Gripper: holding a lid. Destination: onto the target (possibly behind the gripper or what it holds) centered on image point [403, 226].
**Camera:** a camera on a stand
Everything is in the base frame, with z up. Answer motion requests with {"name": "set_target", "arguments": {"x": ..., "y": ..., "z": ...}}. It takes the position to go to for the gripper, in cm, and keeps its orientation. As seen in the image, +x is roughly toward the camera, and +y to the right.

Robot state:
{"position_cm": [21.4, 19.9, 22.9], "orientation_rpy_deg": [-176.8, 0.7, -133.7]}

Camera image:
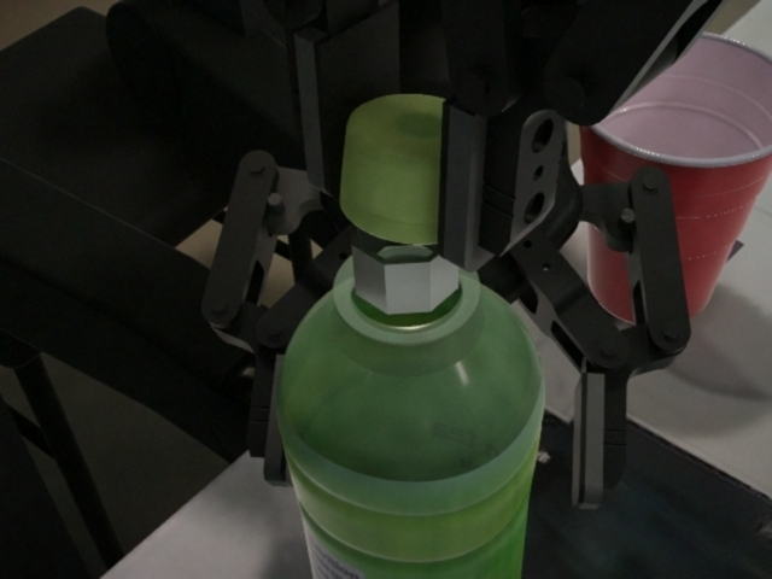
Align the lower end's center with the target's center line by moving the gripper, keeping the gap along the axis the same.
{"name": "set_target", "arguments": {"x": 21.3, "y": 19.7, "z": 22.9}}
